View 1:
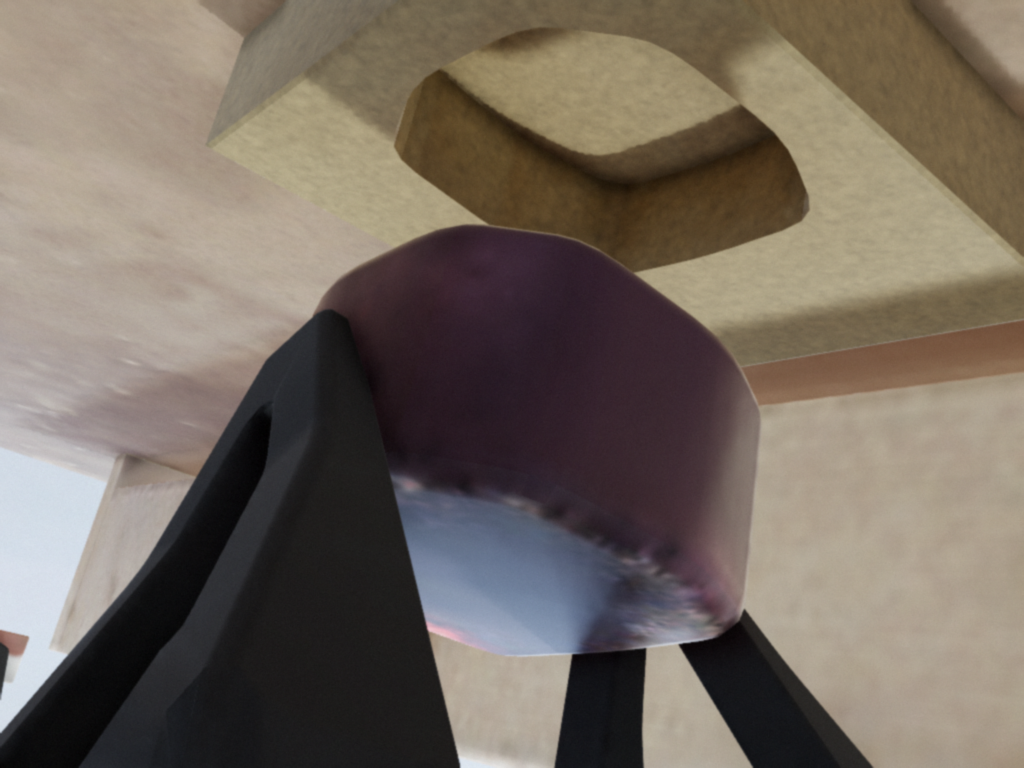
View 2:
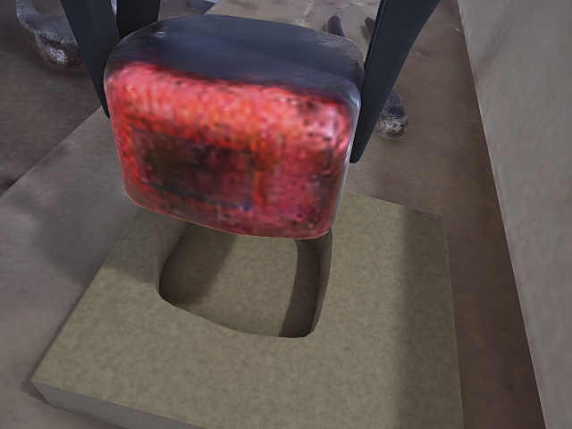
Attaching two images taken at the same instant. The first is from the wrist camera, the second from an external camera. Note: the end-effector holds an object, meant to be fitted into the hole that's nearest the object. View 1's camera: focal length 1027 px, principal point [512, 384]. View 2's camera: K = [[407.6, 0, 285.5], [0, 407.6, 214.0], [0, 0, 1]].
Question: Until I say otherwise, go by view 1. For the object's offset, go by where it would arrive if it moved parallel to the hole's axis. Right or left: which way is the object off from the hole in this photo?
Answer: It's off to the left.
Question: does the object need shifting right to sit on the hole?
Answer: yes
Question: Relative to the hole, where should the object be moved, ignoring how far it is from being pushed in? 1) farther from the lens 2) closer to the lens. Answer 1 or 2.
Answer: 1
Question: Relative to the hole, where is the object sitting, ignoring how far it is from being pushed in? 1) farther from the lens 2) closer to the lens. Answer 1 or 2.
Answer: 2
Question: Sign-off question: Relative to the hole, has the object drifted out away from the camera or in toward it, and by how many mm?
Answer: In toward the camera, 4.5 mm
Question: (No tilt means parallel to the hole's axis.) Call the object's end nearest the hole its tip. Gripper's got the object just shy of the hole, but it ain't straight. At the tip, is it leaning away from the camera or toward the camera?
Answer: Away
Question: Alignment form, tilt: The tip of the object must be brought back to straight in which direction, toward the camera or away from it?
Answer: The tip must be brought back 10° toward the camera.
